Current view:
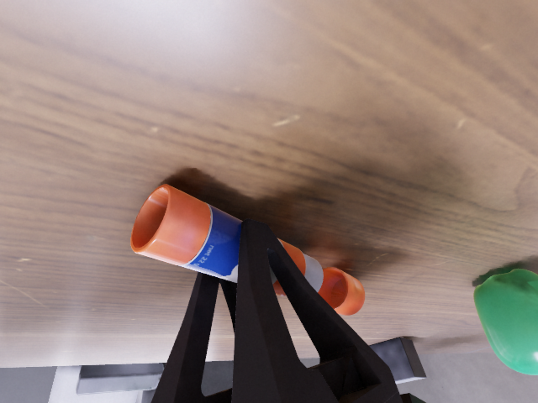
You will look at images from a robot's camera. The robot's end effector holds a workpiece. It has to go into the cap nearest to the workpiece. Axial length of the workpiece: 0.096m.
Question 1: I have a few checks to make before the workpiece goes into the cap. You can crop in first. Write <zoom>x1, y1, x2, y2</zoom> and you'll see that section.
<zoom>180, 140, 410, 370</zoom>
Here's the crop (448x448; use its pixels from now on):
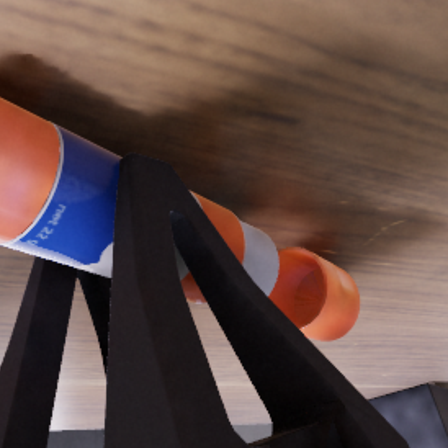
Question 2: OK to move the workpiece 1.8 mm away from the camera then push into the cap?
Yes. It's already straight, so go ahead.
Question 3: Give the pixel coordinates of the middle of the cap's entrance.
(289, 287)
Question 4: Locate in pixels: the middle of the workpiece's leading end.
(243, 268)
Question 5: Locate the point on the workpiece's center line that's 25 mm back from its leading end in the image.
(189, 246)
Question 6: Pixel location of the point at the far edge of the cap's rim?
(259, 275)
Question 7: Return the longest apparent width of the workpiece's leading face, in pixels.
84
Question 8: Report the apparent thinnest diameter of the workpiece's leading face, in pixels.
66
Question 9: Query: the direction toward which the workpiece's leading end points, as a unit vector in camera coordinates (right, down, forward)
[0.66, 0.40, 0.63]
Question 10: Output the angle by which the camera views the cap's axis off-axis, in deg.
33
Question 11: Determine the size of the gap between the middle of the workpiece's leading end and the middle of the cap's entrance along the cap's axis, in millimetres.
28.8
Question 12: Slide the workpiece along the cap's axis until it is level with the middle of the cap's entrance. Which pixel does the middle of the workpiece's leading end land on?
(294, 289)
